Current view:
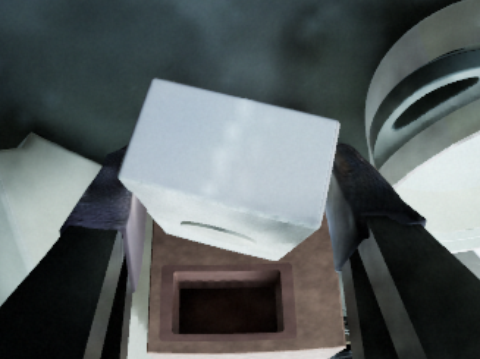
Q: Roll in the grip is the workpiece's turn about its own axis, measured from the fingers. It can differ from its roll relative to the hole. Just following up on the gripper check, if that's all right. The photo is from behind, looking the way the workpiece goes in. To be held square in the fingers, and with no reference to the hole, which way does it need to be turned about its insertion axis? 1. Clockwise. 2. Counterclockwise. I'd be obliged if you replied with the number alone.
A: 2

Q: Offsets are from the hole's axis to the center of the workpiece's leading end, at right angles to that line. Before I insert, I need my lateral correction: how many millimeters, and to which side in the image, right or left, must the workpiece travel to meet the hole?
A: 1 mm, left

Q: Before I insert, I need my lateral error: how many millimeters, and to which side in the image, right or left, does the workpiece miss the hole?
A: 1 mm, right

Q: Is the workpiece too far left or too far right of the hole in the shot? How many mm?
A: Right, 1 mm

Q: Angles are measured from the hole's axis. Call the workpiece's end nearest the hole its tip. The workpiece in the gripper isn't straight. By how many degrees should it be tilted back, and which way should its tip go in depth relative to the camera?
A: 14°, tip toward the camera

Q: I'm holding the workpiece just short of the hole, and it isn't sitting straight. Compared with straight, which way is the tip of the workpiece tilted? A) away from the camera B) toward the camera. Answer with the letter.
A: A

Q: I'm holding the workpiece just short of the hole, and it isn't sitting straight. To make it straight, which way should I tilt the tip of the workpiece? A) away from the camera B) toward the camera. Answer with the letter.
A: B

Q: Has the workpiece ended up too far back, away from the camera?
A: Yes

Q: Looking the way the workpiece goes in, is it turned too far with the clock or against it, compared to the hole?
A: With it
